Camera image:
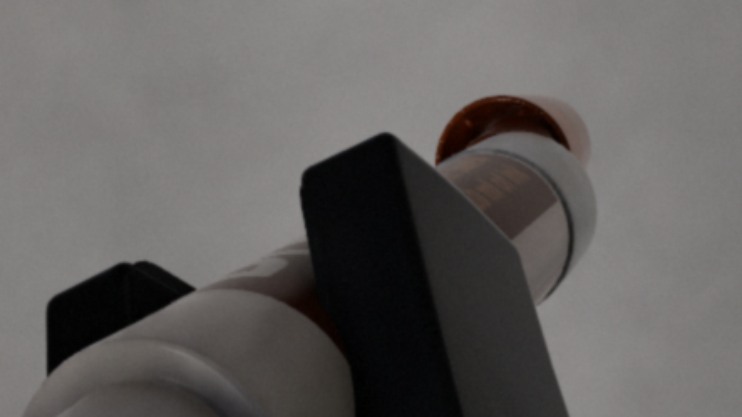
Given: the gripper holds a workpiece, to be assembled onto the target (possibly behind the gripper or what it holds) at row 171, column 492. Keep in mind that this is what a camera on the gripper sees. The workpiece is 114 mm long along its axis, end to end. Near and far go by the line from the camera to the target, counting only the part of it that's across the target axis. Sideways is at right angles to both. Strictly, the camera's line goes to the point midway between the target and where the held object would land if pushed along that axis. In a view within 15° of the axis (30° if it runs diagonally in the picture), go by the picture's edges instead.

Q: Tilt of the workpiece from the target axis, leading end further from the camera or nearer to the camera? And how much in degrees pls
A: 0 degrees
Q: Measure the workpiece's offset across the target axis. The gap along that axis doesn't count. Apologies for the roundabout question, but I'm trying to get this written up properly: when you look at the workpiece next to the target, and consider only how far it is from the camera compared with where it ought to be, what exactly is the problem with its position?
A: It's too close to the camera
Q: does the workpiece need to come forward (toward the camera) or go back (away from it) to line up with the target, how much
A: back, 3.5 mm
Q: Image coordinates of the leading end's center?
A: (521, 208)
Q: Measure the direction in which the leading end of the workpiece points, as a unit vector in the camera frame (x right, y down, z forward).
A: [0.26, -0.03, 0.97]
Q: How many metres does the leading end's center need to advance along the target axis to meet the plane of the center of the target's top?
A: 0.0100 m
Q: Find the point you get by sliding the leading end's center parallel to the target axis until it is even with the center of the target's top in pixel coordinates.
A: (539, 196)
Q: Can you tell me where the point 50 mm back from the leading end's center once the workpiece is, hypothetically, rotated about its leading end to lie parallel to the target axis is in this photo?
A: (386, 301)
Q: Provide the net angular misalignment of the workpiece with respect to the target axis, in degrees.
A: 1 degree
